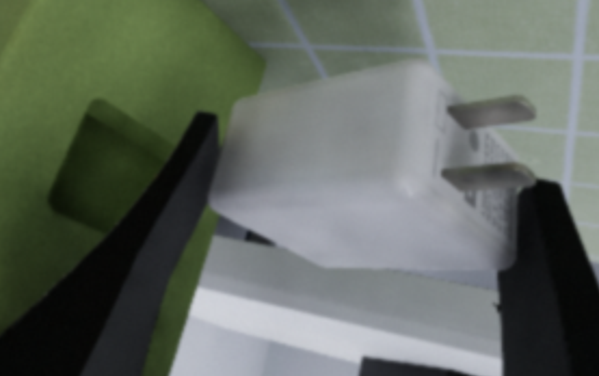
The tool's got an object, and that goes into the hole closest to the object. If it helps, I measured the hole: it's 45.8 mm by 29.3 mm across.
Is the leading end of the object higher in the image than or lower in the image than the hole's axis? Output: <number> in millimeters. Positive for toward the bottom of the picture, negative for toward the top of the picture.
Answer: -1.4
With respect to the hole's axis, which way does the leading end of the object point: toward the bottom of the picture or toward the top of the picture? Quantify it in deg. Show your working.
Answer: Leading end at [277, 186]
50 mm back along its center line: [463, 168]
If it were straight, that would be at [477, 197]
The difference has a component of 27.3 px toward the top of the picture
At about 5.12 px/mm, that's 27.3 / 5.12 = 5.3 mm
Its tail end leans asin(5.3 / 50) = 6° that way, so its leading end points toward the bottom of the picture
Final answer: 6° down
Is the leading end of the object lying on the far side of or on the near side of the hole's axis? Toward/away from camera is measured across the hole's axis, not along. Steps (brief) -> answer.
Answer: Leading end at [277, 186], hole at [136, 183]
Gap along the axis ≈ 36.1 mm
Pushed straight in, it lands at [173, 180]
Its miss has a component of 36.5 px to the far side
Scale that way ≈ 2.77 px/mm
Offset = 36.5 / 2.77 = 13.2 mm
Final answer: Far side
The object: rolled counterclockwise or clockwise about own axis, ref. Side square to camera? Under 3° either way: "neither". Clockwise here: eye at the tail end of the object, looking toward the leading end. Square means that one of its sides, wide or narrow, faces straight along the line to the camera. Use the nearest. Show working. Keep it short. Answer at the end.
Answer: Across its leading end, its midline runs from [264, 238] to [288, 138]
Square to the camera, that would run from [281, 241] to [272, 133]
So it's rolled about 26° clockwise
Final answer: Clockwise
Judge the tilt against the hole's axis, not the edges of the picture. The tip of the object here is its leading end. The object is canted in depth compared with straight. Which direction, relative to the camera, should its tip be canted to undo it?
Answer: Toward the camera
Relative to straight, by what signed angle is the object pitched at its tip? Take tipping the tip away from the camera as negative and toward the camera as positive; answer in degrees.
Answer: -7°
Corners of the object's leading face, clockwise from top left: [231, 99], [337, 171], [319, 266], [199, 205]
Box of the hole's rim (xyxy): [42, 92, 207, 264]
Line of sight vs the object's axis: 47°
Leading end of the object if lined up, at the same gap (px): [242, 190]
